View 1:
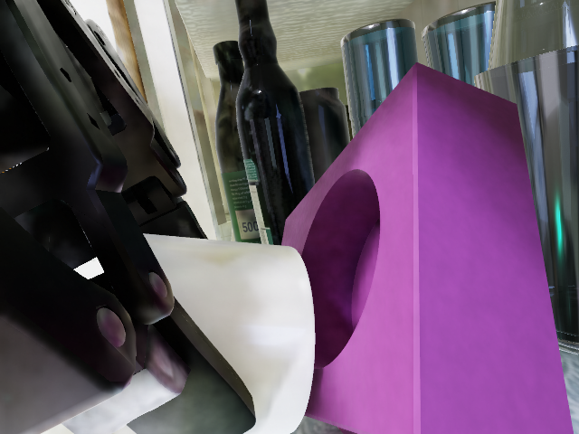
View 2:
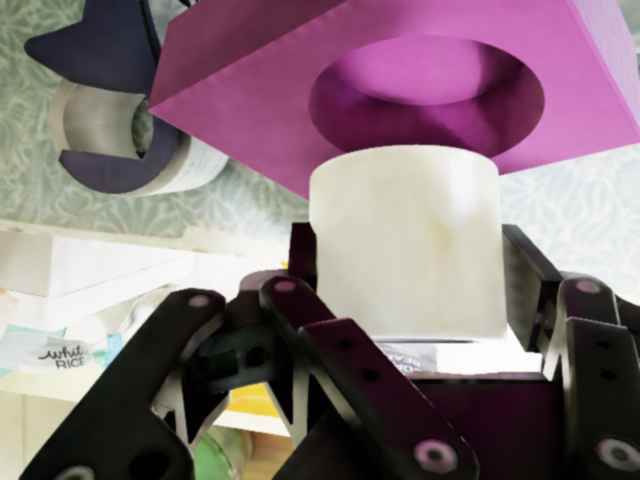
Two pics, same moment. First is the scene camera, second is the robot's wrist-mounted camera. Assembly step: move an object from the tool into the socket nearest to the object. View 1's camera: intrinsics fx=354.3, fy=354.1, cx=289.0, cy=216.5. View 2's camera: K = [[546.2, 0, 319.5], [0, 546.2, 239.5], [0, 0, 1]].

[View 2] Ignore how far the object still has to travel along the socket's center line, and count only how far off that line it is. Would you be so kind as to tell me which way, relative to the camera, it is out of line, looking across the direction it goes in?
Away from the camera
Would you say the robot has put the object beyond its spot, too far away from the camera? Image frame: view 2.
Yes
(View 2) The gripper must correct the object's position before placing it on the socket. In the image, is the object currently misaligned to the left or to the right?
To the left
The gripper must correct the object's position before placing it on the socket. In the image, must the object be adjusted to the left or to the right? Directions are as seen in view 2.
To the right
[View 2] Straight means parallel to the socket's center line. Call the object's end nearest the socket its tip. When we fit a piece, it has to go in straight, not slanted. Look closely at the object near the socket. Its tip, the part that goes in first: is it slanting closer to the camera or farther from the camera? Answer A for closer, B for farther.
A
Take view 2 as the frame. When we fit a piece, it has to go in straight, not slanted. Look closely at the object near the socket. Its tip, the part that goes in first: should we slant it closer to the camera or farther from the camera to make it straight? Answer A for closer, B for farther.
B
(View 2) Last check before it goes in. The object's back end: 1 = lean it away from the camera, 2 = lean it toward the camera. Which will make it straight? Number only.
2
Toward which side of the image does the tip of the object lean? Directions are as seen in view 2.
Left
